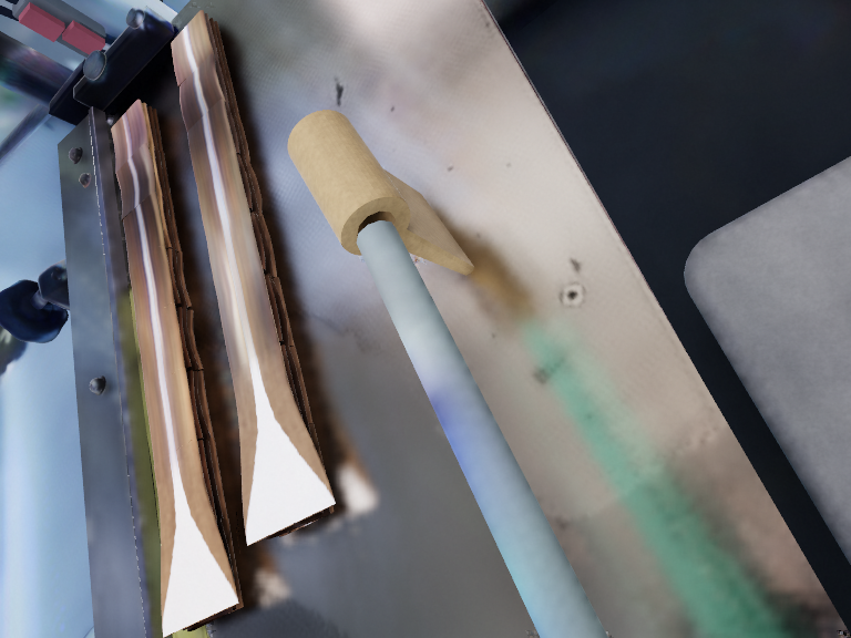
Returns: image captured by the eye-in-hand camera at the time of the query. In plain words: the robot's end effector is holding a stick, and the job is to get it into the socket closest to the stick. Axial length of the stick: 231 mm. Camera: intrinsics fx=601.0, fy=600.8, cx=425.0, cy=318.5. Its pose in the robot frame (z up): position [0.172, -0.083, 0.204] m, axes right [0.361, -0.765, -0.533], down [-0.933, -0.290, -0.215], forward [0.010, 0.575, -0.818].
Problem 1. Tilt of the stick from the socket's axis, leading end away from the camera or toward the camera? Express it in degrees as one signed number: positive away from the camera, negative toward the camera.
0

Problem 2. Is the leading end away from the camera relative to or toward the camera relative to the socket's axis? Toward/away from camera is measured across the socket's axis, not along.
toward

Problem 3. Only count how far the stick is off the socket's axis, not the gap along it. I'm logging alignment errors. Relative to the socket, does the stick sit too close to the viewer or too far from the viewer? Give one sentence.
It sits too close to the viewer.

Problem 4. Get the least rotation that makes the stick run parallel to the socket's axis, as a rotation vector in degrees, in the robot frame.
[1, -1, 5]

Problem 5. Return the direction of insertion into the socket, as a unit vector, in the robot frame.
[0.52, 0.85, 0.00]
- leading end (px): (376, 235)
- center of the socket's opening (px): (376, 227)
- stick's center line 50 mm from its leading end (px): (443, 371)
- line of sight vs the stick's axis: 52 degrees
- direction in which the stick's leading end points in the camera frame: [-0.39, -0.78, 0.49]
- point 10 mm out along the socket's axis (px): (390, 248)
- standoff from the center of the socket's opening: 9.0 mm
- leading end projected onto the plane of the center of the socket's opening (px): (364, 216)
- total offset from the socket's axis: 7.8 mm
